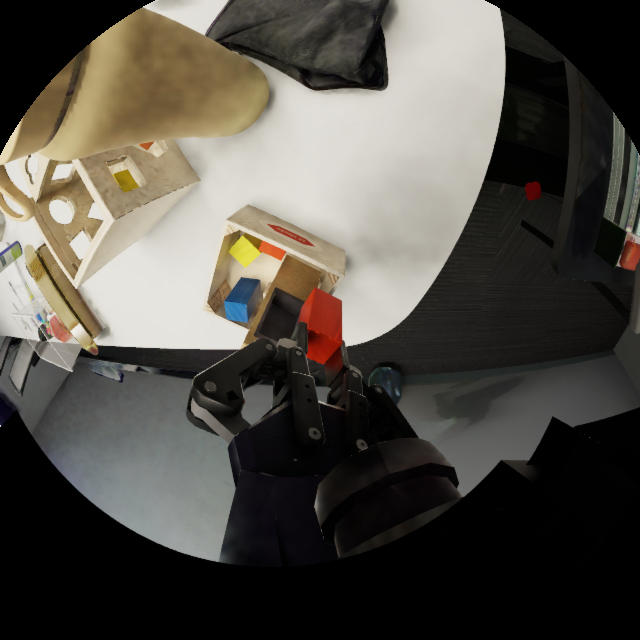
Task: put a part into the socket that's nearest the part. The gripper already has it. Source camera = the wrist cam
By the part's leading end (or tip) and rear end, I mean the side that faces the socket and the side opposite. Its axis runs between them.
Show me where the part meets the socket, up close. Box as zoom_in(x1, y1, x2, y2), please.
zoom_in(230, 280, 390, 440)
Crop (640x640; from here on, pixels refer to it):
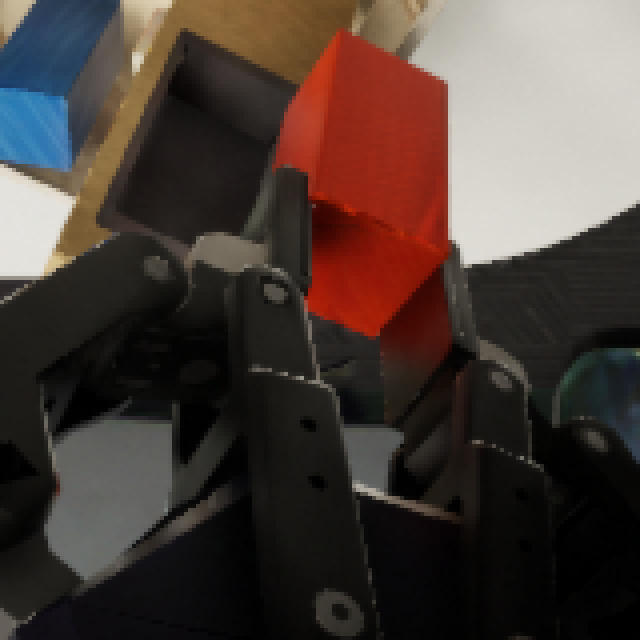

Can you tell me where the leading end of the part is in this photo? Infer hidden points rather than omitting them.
(325, 218)

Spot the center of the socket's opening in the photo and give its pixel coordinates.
(217, 149)

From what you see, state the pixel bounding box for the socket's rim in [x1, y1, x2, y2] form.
[113, 43, 302, 277]

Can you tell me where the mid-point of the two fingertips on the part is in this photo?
(348, 236)

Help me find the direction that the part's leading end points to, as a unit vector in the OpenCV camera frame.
[-0.49, 0.66, 0.57]

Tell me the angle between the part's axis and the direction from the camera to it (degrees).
51

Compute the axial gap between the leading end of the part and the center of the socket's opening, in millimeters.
3

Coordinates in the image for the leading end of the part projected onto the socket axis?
(222, 141)

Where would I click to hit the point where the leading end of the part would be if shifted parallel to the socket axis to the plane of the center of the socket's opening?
(319, 226)

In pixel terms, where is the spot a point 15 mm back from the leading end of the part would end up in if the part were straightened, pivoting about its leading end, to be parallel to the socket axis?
(357, 175)

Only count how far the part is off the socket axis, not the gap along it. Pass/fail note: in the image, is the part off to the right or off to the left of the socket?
Off to the right

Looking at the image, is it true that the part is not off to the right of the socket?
No

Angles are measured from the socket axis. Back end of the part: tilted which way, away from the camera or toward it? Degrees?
Away from the camera, 3°

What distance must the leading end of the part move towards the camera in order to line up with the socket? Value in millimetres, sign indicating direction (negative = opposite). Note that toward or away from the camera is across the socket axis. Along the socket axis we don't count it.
-3

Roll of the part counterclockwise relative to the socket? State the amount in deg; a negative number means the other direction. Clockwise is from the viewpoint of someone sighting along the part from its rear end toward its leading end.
+2

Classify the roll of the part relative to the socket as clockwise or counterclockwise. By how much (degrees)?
2° counterclockwise

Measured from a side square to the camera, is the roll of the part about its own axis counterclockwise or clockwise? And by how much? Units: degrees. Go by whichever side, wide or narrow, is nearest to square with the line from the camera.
19° counterclockwise
